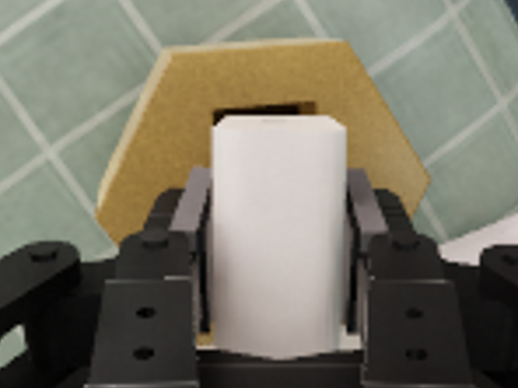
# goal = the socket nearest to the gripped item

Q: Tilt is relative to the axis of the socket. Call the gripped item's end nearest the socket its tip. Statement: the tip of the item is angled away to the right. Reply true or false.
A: true
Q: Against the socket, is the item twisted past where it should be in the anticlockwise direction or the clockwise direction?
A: clockwise
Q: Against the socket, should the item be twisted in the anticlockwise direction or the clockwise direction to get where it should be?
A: anticlockwise
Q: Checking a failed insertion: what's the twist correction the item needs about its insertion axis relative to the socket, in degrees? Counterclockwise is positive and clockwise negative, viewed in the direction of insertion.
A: 4°
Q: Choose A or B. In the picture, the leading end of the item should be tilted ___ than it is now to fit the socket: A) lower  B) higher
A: B
